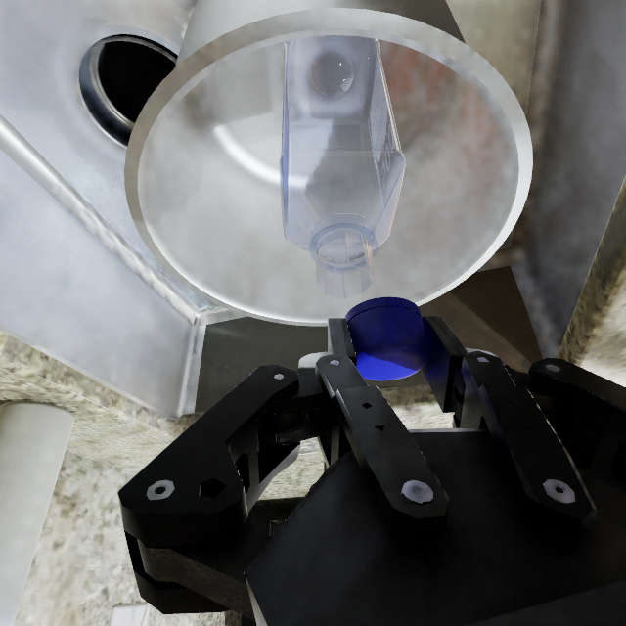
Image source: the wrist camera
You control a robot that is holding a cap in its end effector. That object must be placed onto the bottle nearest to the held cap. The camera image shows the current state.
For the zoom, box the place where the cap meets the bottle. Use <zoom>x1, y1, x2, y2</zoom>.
<zoom>270, 190, 470, 390</zoom>
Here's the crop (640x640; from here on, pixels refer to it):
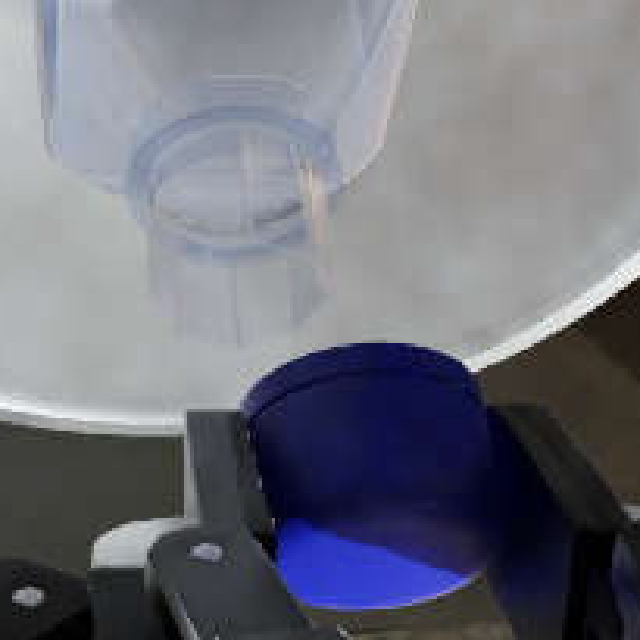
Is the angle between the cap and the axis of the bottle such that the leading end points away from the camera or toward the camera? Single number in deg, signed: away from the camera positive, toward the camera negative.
1
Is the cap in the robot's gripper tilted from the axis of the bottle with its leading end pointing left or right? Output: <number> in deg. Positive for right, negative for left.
-1
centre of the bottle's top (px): (243, 298)
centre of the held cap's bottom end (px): (357, 413)
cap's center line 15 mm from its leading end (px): (372, 514)
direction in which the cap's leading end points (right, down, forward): [-0.03, -0.83, 0.56]
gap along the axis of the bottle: 20 mm
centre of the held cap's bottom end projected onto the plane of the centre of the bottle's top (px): (341, 291)
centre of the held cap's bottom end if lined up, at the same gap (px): (253, 419)
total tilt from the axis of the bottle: 1°
